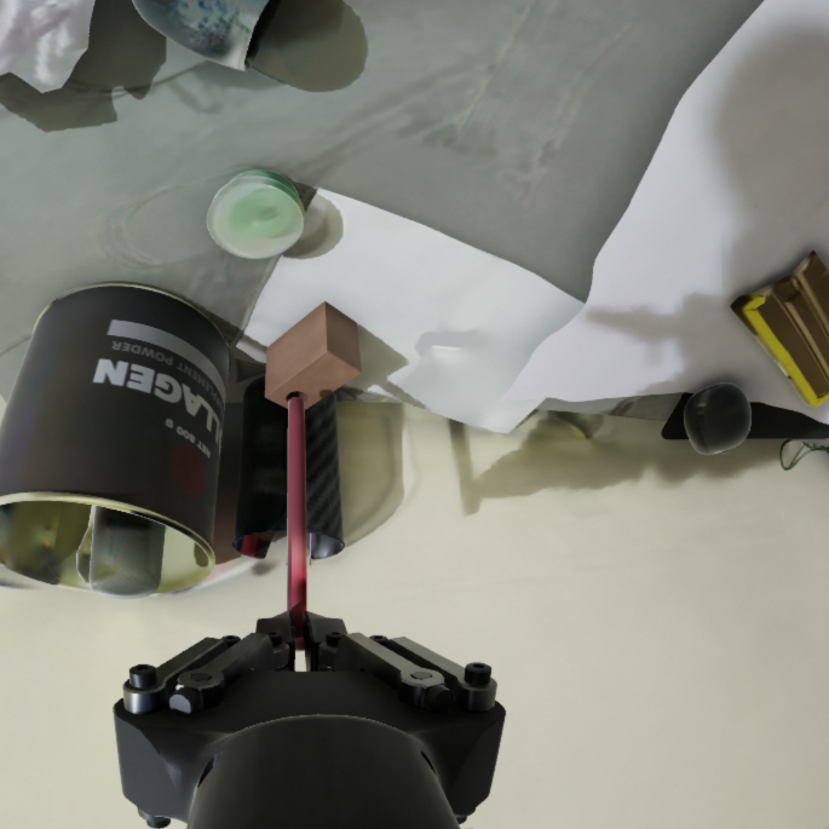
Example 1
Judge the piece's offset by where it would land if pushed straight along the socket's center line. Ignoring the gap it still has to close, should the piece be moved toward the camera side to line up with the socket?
No
